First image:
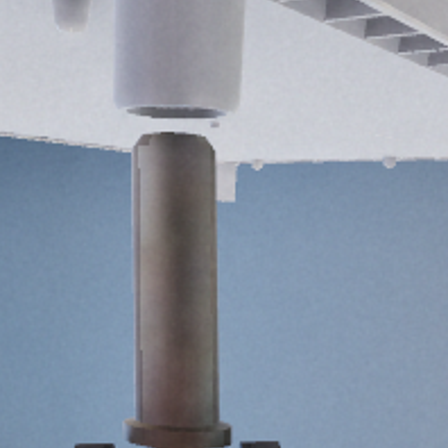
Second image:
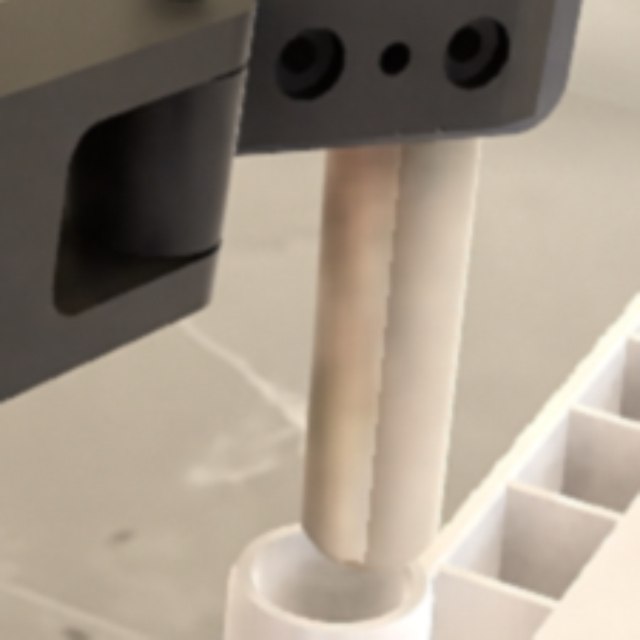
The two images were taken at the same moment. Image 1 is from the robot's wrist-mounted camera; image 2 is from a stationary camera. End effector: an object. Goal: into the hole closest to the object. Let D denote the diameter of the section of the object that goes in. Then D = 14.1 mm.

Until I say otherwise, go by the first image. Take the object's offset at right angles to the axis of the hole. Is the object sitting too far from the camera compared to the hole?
Yes
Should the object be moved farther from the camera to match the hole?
No
